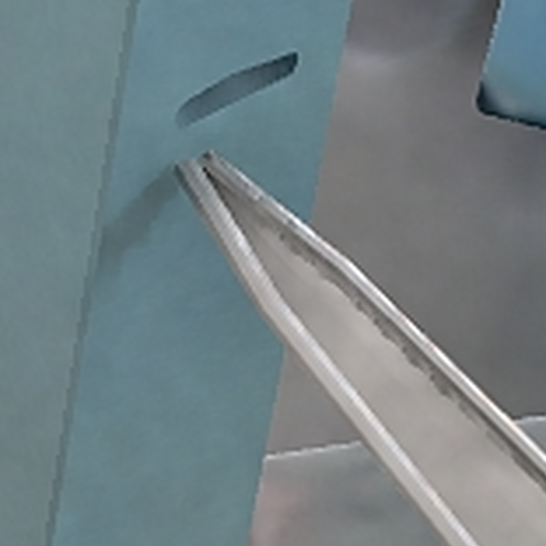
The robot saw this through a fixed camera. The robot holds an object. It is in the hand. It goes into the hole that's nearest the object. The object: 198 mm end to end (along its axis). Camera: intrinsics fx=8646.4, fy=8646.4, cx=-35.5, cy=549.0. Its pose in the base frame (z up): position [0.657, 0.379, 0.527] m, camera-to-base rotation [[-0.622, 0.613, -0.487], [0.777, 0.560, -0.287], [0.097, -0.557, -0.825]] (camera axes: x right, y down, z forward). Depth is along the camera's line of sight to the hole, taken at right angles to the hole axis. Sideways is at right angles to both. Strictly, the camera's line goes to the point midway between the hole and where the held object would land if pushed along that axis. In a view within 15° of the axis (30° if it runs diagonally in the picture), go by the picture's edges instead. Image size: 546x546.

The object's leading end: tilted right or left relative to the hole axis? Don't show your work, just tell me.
Left

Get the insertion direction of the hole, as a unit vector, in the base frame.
[-0.31, -0.95, 0.00]

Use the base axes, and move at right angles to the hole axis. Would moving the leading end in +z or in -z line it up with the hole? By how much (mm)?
+z, 4.8 mm

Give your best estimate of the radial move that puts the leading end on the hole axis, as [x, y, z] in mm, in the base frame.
[-2.5, 0.8, 4.8]

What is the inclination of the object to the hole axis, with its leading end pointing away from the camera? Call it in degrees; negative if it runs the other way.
5

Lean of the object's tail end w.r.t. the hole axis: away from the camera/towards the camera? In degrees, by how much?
Towards, 5 degrees

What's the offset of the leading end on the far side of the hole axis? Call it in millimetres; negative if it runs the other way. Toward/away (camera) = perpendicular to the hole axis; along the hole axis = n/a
3.0

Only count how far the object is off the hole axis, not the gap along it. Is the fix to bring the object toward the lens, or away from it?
Toward the lens, 3.0 mm.
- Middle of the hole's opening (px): (237, 86)
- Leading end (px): (193, 162)
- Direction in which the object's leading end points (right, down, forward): [-0.56, -0.66, 0.51]
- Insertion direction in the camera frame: [-0.55, -0.72, 0.42]

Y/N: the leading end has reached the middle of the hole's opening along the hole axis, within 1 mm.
Yes
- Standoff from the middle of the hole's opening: 0.5 mm
